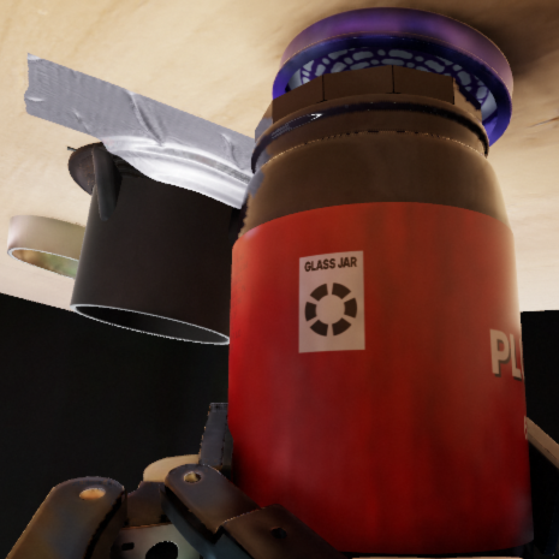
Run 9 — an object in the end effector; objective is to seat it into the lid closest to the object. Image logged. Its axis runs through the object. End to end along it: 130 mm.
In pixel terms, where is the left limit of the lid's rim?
(282, 101)
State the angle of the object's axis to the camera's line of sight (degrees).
61°
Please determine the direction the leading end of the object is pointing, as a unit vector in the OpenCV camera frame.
[0.01, -0.99, 0.16]
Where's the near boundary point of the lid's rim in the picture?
(399, 47)
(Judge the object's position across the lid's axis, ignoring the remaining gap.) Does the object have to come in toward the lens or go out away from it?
out
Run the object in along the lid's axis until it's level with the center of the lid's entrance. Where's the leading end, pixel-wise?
(370, 98)
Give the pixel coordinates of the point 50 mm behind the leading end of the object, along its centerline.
(368, 309)
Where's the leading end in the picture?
(364, 130)
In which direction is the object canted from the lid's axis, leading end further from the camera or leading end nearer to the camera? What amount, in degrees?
further, 1°
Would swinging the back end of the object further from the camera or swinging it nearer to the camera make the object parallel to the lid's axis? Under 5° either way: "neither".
neither
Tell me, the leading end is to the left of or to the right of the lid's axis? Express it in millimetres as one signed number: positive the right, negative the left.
-5
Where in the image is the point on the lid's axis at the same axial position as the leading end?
(380, 145)
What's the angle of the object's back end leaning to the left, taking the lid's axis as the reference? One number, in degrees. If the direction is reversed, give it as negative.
-10
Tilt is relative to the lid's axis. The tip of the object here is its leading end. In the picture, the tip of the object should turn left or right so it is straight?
right
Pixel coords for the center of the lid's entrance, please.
(386, 114)
